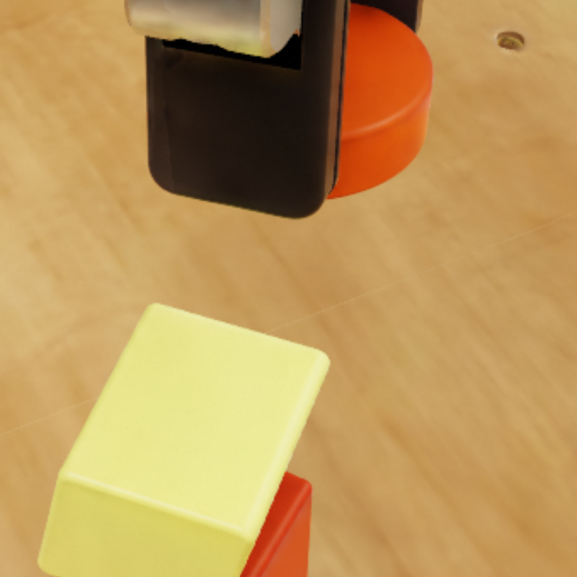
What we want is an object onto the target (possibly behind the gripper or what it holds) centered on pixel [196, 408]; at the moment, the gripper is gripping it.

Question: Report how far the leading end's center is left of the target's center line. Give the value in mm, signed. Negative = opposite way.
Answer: -11.1
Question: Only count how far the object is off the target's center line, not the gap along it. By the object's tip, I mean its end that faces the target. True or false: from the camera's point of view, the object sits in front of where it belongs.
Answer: False
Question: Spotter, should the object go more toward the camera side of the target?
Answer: Yes
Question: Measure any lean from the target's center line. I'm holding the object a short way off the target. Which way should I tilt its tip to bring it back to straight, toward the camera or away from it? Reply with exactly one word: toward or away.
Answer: away
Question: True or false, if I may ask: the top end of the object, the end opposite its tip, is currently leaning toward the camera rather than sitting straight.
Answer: False
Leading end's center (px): [285, 124]
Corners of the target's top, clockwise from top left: [149, 297], [330, 348], [250, 535], [55, 472]
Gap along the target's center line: 36.7 mm
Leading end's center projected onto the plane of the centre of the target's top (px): [276, 310]
